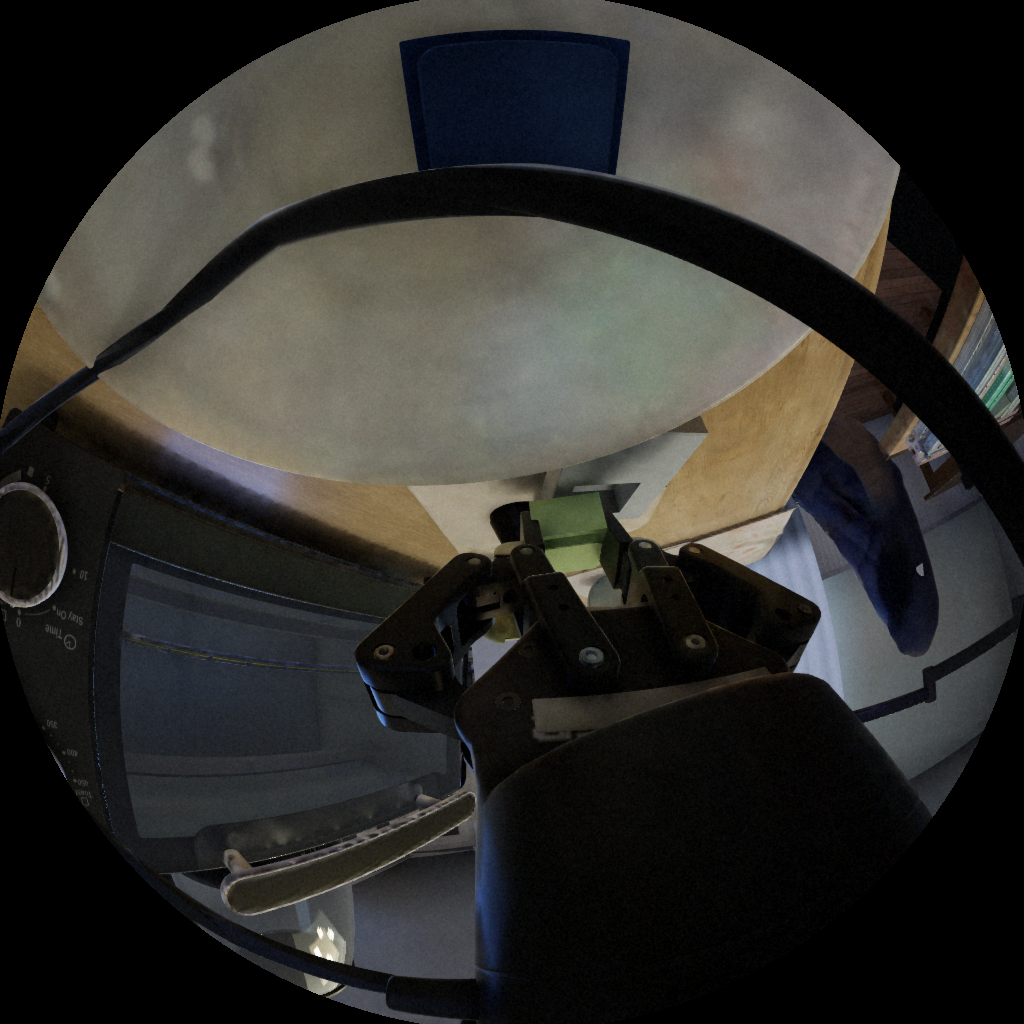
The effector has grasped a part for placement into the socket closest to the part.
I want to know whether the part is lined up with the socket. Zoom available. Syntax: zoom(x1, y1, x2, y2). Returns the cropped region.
zoom(450, 390, 700, 640)
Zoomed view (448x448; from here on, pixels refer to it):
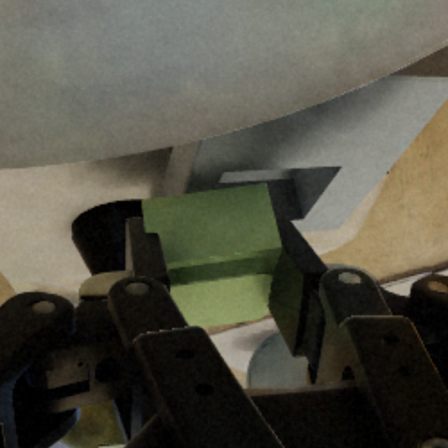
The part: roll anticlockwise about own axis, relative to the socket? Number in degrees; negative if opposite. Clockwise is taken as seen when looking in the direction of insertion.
10
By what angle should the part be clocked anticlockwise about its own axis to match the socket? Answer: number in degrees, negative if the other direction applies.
-10
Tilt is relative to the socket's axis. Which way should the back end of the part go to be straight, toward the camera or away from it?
Away from the camera, by 10°.
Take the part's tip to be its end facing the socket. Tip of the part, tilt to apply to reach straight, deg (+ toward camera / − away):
10°
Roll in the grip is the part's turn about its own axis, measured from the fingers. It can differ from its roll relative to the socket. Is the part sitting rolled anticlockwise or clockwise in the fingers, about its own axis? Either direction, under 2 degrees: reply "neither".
anticlockwise
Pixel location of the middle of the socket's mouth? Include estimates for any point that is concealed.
x=267, y=198
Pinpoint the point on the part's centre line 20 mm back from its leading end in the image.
x=216, y=290
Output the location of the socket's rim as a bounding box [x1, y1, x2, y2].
[199, 165, 342, 227]
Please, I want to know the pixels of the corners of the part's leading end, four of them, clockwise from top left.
x=141, y=199, x=266, y=182, x=259, y=247, x=152, y=262
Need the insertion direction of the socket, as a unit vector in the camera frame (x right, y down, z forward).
[-0.10, -0.90, 0.42]
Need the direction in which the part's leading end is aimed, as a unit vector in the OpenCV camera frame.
[-0.07, -0.82, 0.57]
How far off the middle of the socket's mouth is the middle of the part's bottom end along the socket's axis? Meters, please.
0.006 m
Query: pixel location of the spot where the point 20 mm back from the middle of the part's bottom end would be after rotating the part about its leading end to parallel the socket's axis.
x=217, y=295
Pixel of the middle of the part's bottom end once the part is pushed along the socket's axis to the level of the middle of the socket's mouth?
x=201, y=205
